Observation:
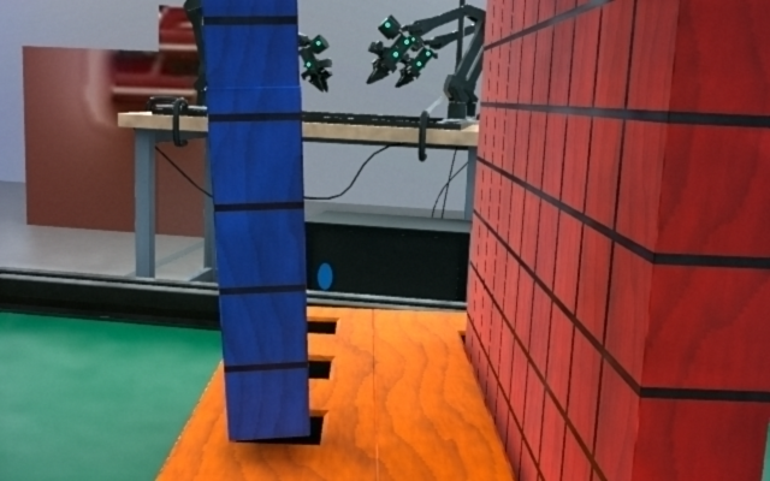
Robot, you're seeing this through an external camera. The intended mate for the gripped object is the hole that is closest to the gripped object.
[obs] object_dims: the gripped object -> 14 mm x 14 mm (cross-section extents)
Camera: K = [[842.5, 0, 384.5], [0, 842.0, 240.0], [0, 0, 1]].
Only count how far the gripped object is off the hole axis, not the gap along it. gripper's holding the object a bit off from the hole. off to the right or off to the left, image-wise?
to the left

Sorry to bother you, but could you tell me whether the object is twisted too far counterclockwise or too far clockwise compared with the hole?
Counterclockwise

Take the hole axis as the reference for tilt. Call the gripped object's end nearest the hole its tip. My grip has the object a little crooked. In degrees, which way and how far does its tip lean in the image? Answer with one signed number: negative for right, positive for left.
-3°

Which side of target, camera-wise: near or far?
Near.

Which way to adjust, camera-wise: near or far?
Far.

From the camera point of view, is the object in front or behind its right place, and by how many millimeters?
In front, 8.6 mm

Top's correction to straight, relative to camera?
10° away from the camera.
